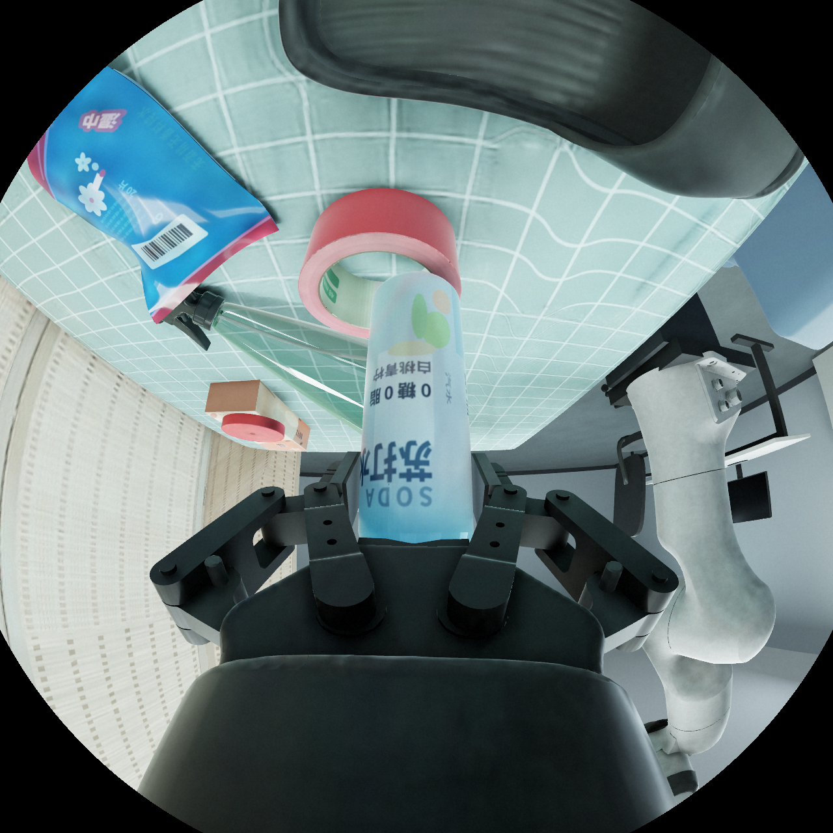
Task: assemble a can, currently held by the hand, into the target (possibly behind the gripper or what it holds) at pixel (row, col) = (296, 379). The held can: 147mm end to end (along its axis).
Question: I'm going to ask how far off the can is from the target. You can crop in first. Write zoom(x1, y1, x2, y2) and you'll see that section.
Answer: zoom(220, 140, 650, 570)
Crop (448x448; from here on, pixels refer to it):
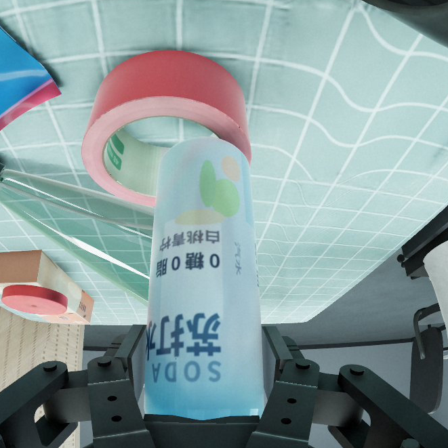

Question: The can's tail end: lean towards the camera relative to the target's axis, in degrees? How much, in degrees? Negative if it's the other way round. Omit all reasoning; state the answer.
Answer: 1

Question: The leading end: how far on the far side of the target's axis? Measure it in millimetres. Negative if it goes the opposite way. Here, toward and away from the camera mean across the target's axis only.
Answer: -4.8

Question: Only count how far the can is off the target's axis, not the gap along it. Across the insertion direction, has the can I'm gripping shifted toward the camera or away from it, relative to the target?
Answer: It has shifted toward the camera.

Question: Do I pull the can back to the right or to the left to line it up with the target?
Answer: left

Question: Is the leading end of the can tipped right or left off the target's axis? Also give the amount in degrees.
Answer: 1 degree right
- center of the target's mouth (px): (165, 162)
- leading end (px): (204, 161)
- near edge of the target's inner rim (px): (164, 116)
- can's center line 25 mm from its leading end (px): (204, 195)
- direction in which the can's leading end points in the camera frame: [0.00, -0.94, 0.35]
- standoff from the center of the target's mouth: 2.5 mm
